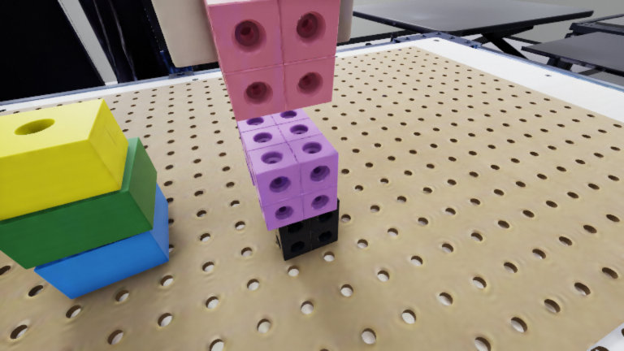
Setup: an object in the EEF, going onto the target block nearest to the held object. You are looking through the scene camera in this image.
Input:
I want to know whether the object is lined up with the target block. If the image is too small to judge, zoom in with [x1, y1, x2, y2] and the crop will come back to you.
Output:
[170, 0, 410, 240]
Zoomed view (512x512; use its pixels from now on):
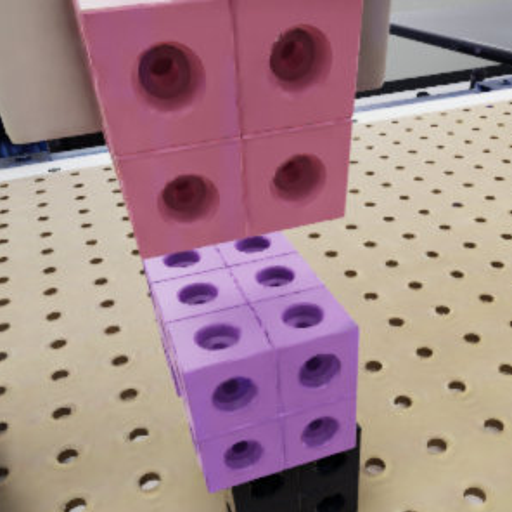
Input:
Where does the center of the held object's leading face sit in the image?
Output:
[208, 161]
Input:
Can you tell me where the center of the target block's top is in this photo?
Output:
[237, 284]
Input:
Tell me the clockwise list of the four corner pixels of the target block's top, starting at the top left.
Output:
[137, 250], [275, 222], [362, 327], [180, 374]
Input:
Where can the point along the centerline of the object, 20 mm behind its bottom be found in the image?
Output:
[197, 65]
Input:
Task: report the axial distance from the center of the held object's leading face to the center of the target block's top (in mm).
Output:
30.5 mm
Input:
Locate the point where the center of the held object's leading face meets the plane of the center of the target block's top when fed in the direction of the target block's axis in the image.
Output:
[225, 281]
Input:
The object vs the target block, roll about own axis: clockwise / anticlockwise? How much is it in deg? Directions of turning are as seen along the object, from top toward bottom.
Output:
clockwise, 0.6°
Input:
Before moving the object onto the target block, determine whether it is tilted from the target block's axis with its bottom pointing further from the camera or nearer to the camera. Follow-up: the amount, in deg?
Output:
further, 10.3°
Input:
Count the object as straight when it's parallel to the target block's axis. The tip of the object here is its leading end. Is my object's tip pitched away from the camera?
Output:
Yes.
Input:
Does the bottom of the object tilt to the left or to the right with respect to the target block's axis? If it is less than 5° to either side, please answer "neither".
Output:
neither
